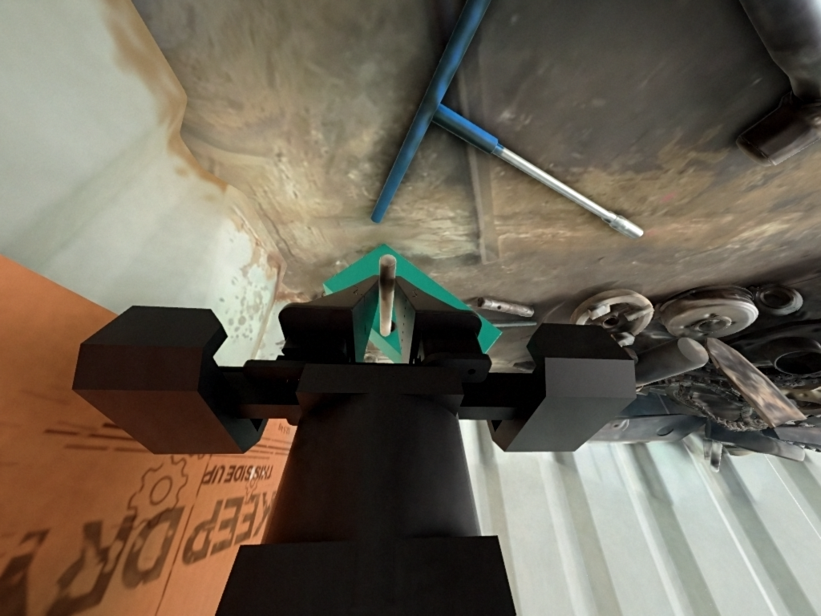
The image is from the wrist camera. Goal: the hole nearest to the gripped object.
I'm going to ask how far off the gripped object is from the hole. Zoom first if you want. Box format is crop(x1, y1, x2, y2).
crop(330, 280, 430, 380)
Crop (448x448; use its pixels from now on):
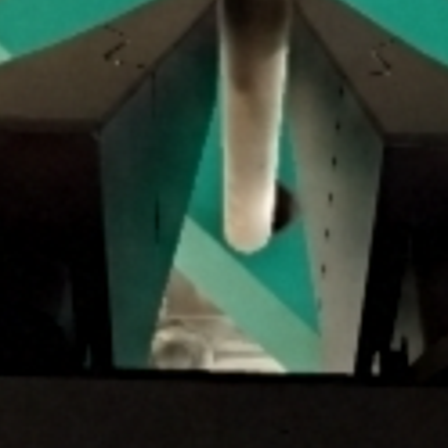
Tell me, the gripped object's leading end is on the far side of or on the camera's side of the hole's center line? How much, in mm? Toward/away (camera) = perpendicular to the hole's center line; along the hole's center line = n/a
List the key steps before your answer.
Leading end at (247, 233), hole at (265, 207)
Gap along the axis ≈ 5.6 mm
Pushed straight in, it lands at (247, 244)
Its miss has a component of 38.3 px towards the camera
Scale that way ≈ 3.86 px/mm
Offset = 38.3 / 3.86 = 9.9 mm
=> camera's side, 9.9 mm
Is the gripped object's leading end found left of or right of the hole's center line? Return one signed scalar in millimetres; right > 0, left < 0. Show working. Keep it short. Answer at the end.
Leading end at (247, 233), hole at (265, 207)
Gap along the axis ≈ 5.6 mm
Pushed straight in, it lands at (247, 244)
Its miss has a component of 16.3 px left
Scale that way ≈ 4.38 px/mm
Offset = 16.3 / 4.38 = 3.7 mm
=> -3.7
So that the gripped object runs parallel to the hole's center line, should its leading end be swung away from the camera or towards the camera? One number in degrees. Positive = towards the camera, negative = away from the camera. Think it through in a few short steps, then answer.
If it were straight, the gripped object would be seen about 27° from end-on
It's seen about 22° from end-on
Its rear end leans 27 - 22 = 5° towards the camera, so its leading end points away from the camera
=> 5
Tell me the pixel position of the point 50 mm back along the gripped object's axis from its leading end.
(251, 132)
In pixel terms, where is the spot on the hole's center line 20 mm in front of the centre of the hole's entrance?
(268, 163)
